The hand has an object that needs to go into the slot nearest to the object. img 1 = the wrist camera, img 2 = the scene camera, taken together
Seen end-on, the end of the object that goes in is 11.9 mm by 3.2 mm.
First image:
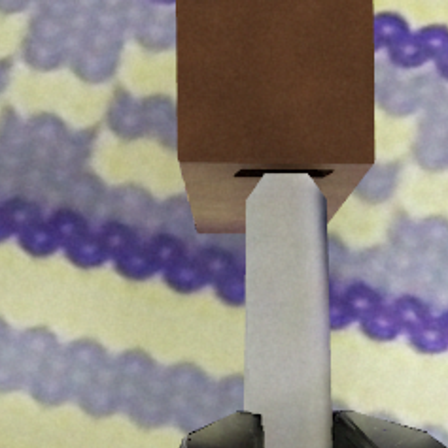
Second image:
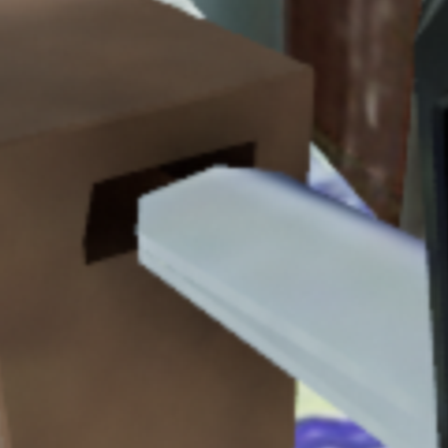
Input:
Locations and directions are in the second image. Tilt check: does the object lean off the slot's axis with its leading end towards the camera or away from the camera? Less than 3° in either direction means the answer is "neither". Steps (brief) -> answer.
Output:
Leading end at (178, 196)
10 mm back along its center line: (272, 253)
If it were straight, that would be at (273, 253)
The difference has a component of 0.3 px towards the camera
At about 12.37 px/mm, that's 0.3 / 12.37 = 0.0 mm
Its tail end leans asin(0.0 / 10) = 0° that way
Answer: neither

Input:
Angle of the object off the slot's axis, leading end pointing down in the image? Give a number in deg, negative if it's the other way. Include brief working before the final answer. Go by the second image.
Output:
Leading end at (178, 196)
10 mm back along its center line: (272, 253)
If it were straight, that would be at (273, 253)
The difference has a component of 0.7 px down in the image
At about 18.35 px/mm, that's 0.7 / 18.35 = 0.0 mm
Its tail end leans asin(0.0 / 10) = 0° that way
Answer: 0

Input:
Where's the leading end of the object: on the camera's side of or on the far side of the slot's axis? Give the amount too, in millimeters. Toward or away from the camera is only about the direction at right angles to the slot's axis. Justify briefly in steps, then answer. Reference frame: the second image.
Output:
The second image: leading end at (178, 196), slot at (171, 201)
The first image: leading end at (286, 174), slot at (283, 173)
Let g be the gap along the axis, d the offset away from the second image's camera, and s the offset downward in the second image
s ≈ -0.5 mm
In the second image it looks 0.3 mm out along the axis: 0.63 g + 0.78 d = 0.3
In the first image it looks 0.2 mm out along the axis: 0.97 g + 0.15 d + 0.18 s = 0.2
Solving: g = 0.3 mm, d = 0.2 mm
Answer: 0.2 mm to the far side

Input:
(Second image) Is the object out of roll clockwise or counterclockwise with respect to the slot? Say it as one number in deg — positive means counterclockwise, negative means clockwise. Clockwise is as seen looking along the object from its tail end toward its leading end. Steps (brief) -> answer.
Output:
Across its leading end, its midline runs from (176, 181) to (180, 212)
Matched to the slot, that would run from (178, 180) to (178, 212)
So it's rolled about 6° counterclockwise
Answer: +6

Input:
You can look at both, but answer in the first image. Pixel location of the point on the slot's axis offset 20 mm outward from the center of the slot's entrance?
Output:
(284, 319)

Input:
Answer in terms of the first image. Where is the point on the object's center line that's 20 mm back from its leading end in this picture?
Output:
(286, 321)

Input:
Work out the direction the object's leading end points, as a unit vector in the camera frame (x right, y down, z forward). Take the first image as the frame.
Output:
[-0.01, -1.00, 0.02]

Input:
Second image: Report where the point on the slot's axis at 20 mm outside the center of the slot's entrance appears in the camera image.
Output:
(374, 324)

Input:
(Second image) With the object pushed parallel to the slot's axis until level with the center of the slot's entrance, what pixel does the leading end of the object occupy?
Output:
(176, 195)

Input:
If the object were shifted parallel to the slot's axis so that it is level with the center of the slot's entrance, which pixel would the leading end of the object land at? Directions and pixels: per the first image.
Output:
(286, 173)
